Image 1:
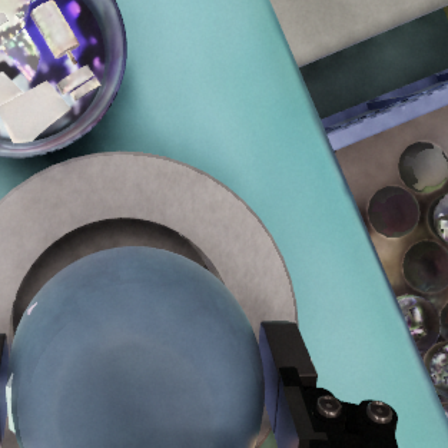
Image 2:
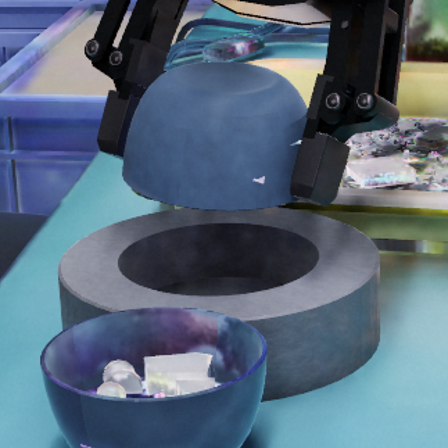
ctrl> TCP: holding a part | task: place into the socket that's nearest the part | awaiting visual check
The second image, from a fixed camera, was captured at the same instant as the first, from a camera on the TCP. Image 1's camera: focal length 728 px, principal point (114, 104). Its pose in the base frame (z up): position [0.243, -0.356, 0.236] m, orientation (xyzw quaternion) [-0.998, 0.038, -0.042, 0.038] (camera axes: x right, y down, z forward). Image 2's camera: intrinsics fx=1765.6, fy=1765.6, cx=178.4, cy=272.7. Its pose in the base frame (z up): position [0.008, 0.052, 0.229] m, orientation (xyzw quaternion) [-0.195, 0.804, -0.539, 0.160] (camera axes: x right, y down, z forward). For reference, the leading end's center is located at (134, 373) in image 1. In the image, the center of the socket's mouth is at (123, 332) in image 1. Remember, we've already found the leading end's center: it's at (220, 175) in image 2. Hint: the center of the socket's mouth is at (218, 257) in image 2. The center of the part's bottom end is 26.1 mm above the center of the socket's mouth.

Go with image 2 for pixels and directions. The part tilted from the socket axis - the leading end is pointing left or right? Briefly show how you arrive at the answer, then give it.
Leading end at (220, 175)
30 mm back along its center line: (223, 83)
If it were straight, that would be at (216, 83)
The difference has a component of 6.8 px right
At about 3.26 px/mm, that's 6.8 / 3.26 = 2.1 mm
Its tail end leans asin(2.1 / 30) = 4° that way, so its leading end points left
Final answer: Left
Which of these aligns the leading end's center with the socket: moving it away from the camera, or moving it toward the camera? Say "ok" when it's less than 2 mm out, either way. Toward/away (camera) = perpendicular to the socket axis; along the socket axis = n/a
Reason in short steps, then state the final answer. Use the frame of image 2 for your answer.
Image 2: leading end at (220, 175), socket at (218, 257)
Image 1: leading end at (134, 373), socket at (123, 332)
Let g be the gap along the axis, d the offset away from image 2's camera, and s the offset to the right in image 2
s ≈ 1.8 mm
In image 2 it looks 25.6 mm out along the axis: 0.93 g + 0.36 d = 25.6
In image 1 it looks 9.9 mm out along the axis: 0.24 g + 0.95 d + 0.19 s = 9.9
Solving: g = 26.2 mm, d = 3.4 mm
Final answer: Toward
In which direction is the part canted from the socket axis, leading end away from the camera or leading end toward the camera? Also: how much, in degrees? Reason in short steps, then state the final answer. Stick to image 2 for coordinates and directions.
Leading end at (220, 175)
30 mm back along its center line: (223, 83)
If it were straight, that would be at (216, 83)
The difference has a component of 0.8 px toward the camera
At about 0.87 px/mm, that's 0.8 / 0.87 = 0.9 mm
Its tail end leans asin(0.9 / 30) = 2° that way, so its leading end points away from the camera
Final answer: 2 deg away
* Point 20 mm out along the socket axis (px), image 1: (130, 350)
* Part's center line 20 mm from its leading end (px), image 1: (137, 400)
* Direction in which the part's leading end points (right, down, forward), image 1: [-0.01, 0.07, 1.00]
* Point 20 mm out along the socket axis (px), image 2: (215, 198)
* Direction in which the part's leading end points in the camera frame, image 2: [-0.02, 0.92, 0.40]
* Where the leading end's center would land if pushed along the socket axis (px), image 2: (223, 253)
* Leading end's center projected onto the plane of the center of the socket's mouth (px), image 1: (124, 346)
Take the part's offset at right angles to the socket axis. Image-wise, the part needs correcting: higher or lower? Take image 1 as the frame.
Higher
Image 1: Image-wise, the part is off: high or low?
Low
